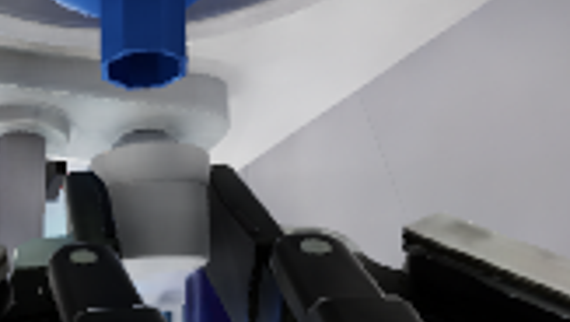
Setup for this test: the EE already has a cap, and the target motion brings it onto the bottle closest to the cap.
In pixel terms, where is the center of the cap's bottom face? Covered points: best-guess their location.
(147, 159)
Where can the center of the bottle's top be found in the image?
(144, 70)
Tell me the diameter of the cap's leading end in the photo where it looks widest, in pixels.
121 px
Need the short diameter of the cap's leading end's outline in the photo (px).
34 px
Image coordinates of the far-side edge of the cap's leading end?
(148, 175)
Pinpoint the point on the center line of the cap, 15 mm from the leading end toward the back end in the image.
(153, 228)
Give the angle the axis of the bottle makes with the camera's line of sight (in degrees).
62 deg
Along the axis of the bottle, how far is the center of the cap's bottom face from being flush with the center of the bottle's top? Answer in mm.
21.6 mm
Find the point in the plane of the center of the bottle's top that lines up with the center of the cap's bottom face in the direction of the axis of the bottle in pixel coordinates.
(144, 71)
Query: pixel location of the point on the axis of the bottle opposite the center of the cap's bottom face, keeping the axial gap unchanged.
(147, 159)
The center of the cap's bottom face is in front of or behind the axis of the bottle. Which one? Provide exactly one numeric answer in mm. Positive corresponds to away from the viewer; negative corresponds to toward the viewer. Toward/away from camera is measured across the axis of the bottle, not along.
0.3
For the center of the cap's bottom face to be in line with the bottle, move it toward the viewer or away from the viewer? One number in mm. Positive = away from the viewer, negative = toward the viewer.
-0.3
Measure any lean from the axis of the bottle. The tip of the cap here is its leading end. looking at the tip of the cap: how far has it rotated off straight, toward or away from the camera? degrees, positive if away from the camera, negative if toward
-5°
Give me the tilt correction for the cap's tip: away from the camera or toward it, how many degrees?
Away from the camera, 5°
